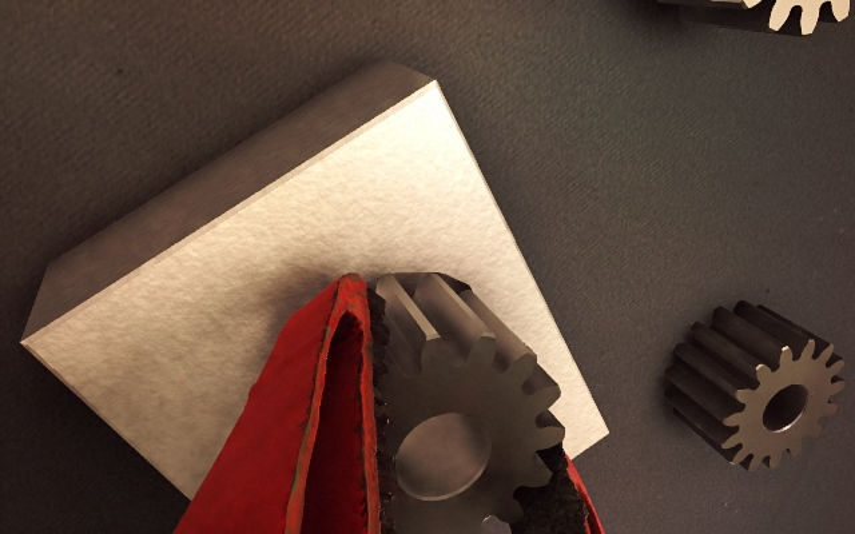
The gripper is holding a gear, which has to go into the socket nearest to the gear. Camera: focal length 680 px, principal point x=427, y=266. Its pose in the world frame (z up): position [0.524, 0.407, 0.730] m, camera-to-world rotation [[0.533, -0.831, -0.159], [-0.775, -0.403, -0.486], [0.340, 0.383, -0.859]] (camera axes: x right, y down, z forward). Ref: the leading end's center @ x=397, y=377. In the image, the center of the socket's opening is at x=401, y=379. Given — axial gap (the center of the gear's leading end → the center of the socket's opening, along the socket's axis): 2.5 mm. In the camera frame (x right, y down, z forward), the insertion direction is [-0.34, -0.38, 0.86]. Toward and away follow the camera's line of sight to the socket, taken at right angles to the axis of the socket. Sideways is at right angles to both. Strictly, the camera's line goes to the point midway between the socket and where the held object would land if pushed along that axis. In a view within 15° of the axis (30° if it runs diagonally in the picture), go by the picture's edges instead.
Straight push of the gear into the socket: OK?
No. Tilt the gear's back end 2.9° away from the camera, pivoting on its leading end. Shift the gear 0.30 cm away from the camera. Then guide it straight in.

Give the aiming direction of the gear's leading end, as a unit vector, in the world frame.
[-0.03, -0.04, -1.00]

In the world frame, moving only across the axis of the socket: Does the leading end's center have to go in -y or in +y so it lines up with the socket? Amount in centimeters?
0.28 cm -y

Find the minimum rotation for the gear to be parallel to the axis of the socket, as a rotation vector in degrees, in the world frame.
[2, -2, 0]

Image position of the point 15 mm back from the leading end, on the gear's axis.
x=422, y=421

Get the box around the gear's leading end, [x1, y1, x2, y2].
[282, 271, 500, 473]

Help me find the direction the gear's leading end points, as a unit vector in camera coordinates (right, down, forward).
[-0.32, -0.34, 0.88]
